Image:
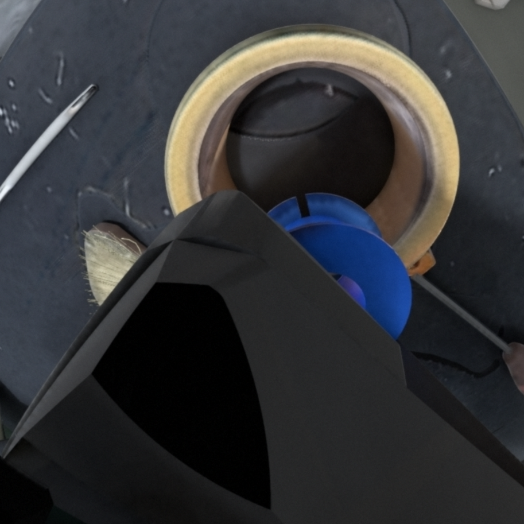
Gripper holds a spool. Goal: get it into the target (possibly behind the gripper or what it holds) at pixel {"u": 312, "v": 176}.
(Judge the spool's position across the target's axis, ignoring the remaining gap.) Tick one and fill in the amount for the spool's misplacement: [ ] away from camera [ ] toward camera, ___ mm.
Away from camera, 30.6 mm
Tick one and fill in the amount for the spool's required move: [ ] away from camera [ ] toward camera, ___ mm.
Toward camera, 30.6 mm
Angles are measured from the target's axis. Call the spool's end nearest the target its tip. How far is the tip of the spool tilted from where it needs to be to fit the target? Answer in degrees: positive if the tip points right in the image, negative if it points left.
-2.8°
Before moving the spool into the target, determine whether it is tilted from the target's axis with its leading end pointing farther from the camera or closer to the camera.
farther
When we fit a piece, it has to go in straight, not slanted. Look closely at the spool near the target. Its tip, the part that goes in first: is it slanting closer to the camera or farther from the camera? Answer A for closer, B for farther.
B
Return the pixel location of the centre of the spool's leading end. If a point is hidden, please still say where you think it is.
(316,260)
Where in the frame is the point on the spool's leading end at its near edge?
(311,192)
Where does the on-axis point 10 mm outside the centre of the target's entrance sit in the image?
(313,183)
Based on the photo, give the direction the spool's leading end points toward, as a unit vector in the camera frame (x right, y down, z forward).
[-0.08, -0.42, 0.90]
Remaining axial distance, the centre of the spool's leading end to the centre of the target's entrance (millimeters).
Unclear from nearly end-on: roughly 0 to 10 mm. A side view would settle it.
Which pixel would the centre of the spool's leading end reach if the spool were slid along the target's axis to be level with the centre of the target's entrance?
(316,256)
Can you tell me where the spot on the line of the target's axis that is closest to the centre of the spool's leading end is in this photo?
(312,178)
